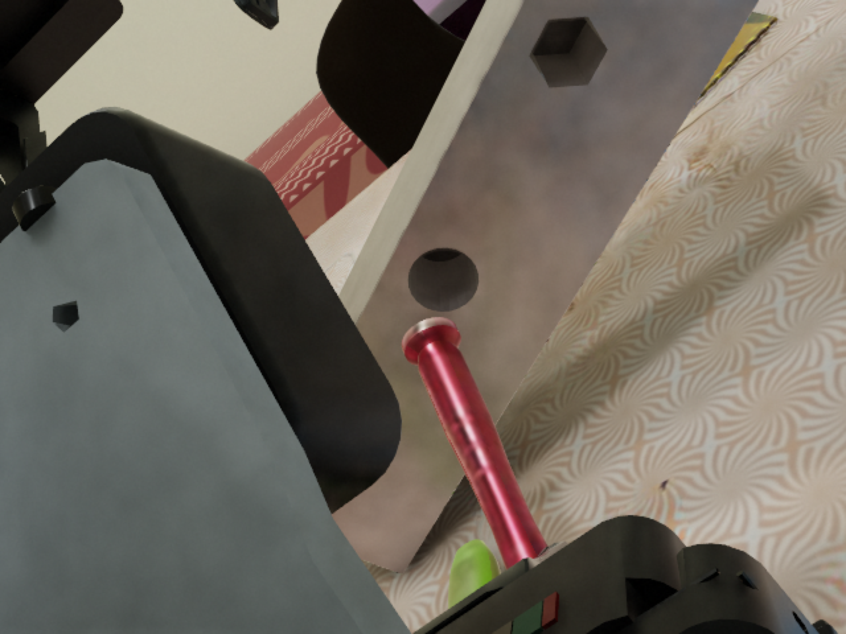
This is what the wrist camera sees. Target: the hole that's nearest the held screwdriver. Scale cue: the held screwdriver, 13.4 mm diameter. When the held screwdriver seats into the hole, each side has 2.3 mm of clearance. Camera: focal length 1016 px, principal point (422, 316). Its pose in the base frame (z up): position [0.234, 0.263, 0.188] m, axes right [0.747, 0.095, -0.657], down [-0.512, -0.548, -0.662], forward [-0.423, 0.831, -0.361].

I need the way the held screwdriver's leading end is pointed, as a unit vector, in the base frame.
[-0.15, 0.89, 0.43]
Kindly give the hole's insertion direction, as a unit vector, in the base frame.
[-0.15, 0.99, 0.00]
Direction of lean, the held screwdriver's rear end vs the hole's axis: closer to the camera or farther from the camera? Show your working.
Leading end at (428, 335)
50 mm back along its center line: (507, 514)
If it were straight, that would be at (433, 465)
The difference has a component of 69.2 px farther from the camera
At about 4.19 px/mm, that's 69.2 / 4.19 = 16.5 mm
Its rear end leans asin(16.5 / 50) = 19° that way, so its leading end points closer to the camera
Answer: farther
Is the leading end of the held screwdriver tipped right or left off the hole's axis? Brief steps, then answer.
Leading end at (428, 335)
50 mm back along its center line: (507, 514)
If it were straight, that would be at (433, 465)
The difference has a component of 73.0 px right
At about 5.22 px/mm, that's 73.0 / 5.22 = 14.0 mm
Its rear end leans asin(14.0 / 50) = 16° that way, so its leading end points left
Answer: left
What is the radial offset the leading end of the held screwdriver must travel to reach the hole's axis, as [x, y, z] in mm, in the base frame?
[3.0, 0.4, -3.3]
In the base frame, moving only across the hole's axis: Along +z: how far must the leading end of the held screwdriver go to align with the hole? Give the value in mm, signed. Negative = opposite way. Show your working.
Move right ≈ 4.4 mm, along [0.78, 0.11, -0.61]
Move farther from the camera ≈ 0.8 mm, along [-0.61, -0.09, -0.79]
z: 4.4 × -0.61 + 0.8 × -0.79 = -3.3 mm
Answer: -3.3
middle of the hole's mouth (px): (443, 280)
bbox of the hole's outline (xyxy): [407, 247, 478, 311]
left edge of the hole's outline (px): (407, 282)
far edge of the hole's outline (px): (445, 311)
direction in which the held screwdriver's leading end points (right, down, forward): [-0.31, -0.70, 0.65]
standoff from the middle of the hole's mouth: 29.9 mm
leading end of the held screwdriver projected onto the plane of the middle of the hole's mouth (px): (425, 278)
